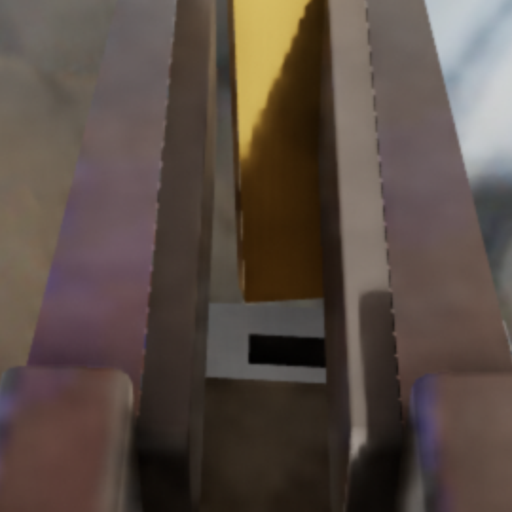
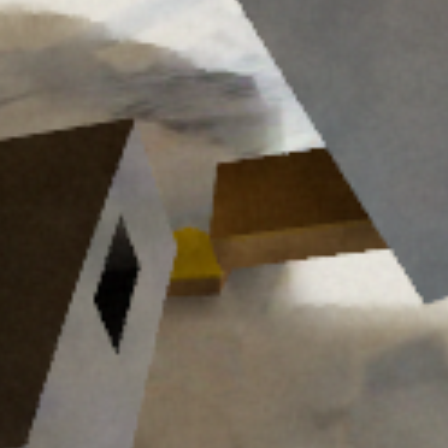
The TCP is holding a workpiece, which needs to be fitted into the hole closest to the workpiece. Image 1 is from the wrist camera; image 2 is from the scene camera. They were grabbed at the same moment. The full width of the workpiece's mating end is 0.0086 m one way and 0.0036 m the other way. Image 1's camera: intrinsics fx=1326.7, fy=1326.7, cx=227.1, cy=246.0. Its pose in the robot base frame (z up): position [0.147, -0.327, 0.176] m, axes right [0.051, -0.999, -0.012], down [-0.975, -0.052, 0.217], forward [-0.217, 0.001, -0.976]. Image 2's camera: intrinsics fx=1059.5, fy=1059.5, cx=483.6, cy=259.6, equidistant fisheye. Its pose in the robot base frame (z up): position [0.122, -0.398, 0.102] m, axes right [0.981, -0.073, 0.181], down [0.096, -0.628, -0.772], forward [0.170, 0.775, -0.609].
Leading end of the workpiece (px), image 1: x=281, y=293
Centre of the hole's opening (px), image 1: x=300, y=351
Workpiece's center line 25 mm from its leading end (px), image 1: x=281, y=42
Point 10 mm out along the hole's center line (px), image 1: x=308, y=265
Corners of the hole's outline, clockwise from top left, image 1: x=249, y=334, x=351, y=339, x=354, y=369, x=248, y=363
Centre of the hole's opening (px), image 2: x=118, y=282
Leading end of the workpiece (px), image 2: x=216, y=216
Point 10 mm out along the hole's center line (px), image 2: x=240, y=267
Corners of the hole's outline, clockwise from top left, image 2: x=120, y=214, x=140, y=267, x=116, y=355, x=93, y=300
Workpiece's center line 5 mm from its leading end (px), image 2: x=279, y=207
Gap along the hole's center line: 9 mm
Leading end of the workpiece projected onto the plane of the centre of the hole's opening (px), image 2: x=112, y=230
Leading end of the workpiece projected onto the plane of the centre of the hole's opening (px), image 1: x=276, y=367
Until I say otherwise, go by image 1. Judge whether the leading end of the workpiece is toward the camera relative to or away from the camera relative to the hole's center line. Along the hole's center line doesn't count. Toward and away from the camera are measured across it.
Toward
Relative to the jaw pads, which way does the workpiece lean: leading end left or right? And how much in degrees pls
Right, 1.4 deg
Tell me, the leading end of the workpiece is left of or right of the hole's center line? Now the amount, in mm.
Left, 2 mm
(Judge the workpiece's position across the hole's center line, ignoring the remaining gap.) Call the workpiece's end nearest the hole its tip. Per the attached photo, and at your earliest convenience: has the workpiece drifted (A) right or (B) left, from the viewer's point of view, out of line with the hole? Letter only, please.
B
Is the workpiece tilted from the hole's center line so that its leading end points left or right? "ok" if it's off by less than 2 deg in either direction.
Right
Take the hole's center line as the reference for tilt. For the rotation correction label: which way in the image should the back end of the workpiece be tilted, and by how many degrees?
Right, 3.8°
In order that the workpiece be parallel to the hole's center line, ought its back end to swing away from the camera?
No
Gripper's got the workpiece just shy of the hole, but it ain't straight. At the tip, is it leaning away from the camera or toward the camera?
Toward
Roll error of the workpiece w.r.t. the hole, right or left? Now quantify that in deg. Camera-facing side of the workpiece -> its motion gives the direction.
Right, 11.5 deg
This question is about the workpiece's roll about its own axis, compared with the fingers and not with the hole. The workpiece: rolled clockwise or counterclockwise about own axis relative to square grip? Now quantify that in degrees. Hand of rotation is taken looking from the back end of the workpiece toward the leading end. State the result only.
Counterclockwise, 11.3 deg
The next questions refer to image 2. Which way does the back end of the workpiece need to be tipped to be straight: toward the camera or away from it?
The back end needs to be tipped toward the camera.
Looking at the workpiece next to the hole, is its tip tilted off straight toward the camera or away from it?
Its tip is tilted off toward the camera.
